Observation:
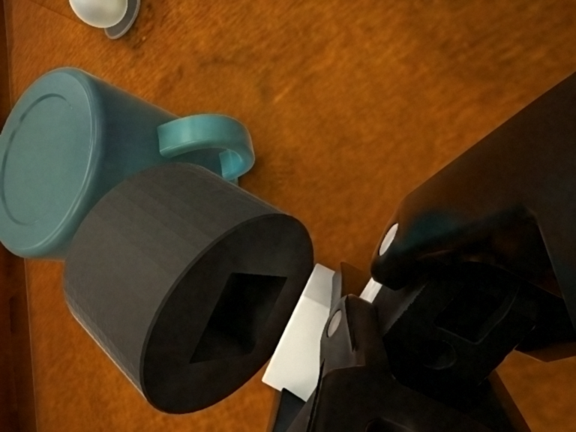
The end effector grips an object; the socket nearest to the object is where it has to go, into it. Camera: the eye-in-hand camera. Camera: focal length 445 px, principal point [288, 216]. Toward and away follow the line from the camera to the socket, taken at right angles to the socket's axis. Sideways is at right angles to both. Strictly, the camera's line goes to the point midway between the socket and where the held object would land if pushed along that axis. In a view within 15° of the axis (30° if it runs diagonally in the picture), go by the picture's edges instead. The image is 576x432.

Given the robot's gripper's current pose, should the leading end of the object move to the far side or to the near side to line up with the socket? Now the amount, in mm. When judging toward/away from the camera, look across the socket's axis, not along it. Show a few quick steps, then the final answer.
Leading end at [290, 317], socket at [242, 317]
Gap along the axis ≈ 11.0 mm
Pushed straight in, it lands at [260, 295]
Its miss has a component of 2.0 px to the far side
Scale that way ≈ 1.95 px/mm
Offset = 2.0 / 1.95 = 1.0 mm
Answer: near side, 1.0 mm
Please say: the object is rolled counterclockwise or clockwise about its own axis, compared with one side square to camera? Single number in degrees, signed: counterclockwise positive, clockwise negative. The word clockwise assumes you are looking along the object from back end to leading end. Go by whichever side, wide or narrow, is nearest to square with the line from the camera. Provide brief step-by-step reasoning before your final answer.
Across its leading end, its midline runs from [272, 356] to [310, 277]
Square to the camera, that would run from [269, 362] to [311, 274]
So it's rolled about 27° counterclockwise
Answer: 27
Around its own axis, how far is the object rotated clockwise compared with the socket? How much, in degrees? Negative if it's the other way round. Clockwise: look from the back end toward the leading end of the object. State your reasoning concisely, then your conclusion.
Across its leading end, its midline runs from [272, 356] to [310, 277]
Matched to the socket, that would run from [271, 359] to [311, 274]
So it's rolled about 10° counterclockwise
Answer: -10
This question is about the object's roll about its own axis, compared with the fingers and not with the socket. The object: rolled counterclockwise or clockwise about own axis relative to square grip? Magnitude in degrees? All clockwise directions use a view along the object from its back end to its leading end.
counterclockwise, 3°
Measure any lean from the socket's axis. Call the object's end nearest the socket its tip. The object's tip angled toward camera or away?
toward
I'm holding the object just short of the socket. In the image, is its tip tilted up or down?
Down
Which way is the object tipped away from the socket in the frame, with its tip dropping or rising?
dropping
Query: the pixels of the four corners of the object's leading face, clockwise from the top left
[317, 262], [301, 295], [260, 382], [282, 334]
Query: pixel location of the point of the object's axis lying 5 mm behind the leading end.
[308, 326]
